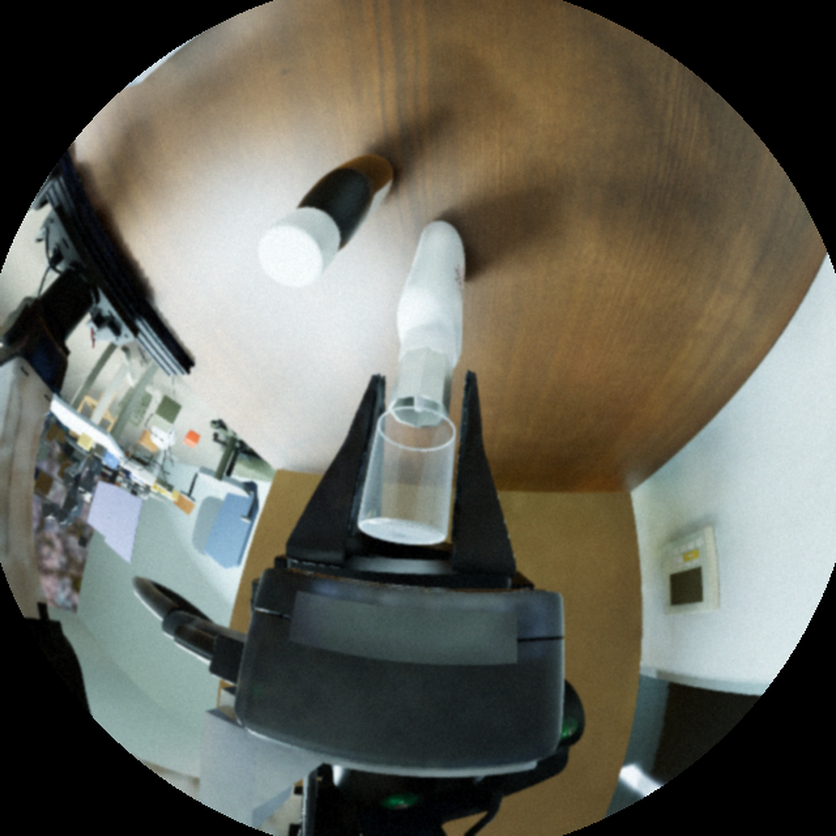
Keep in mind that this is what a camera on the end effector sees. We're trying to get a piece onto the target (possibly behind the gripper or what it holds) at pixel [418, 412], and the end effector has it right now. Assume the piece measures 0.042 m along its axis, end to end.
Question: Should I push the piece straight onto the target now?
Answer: No. Swing the piece's tail end 3 degrees away from the viewer, pivoting on its leading end. Move the piece 2.3 mm away from the viewer. Then guide it straight on.
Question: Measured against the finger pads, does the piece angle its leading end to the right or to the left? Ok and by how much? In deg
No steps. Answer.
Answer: 1 degree right
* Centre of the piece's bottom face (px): [416, 430]
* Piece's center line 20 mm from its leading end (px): [409, 476]
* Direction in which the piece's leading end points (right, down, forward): [0.12, -0.81, 0.57]
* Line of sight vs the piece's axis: 57 degrees
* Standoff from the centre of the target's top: 10.0 mm
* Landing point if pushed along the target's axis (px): [419, 409]
